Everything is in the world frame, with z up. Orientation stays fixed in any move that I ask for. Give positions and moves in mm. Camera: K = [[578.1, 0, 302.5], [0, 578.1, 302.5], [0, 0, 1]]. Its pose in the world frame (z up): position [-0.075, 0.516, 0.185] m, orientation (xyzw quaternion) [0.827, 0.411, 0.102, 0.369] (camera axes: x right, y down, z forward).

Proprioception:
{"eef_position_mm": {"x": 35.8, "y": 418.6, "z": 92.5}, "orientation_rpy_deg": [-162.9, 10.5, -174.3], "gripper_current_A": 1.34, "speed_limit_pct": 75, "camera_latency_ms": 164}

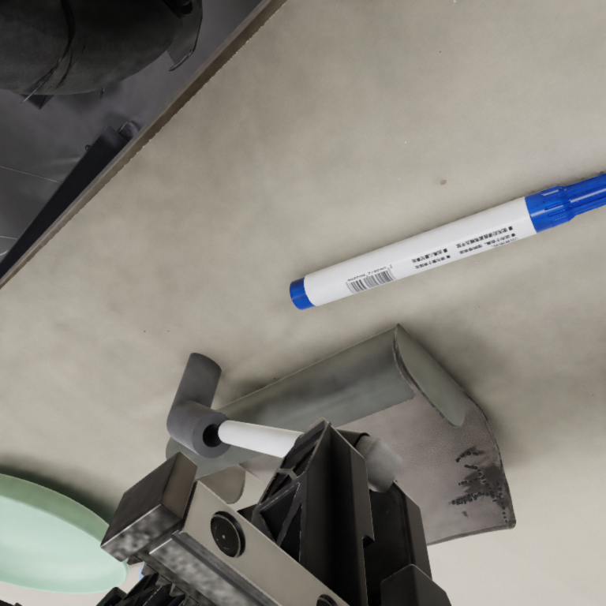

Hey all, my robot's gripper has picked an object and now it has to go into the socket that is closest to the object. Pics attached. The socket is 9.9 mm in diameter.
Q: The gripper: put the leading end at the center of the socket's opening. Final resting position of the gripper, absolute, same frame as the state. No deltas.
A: {"x": 34.5, "y": 414.2, "z": 94.2}
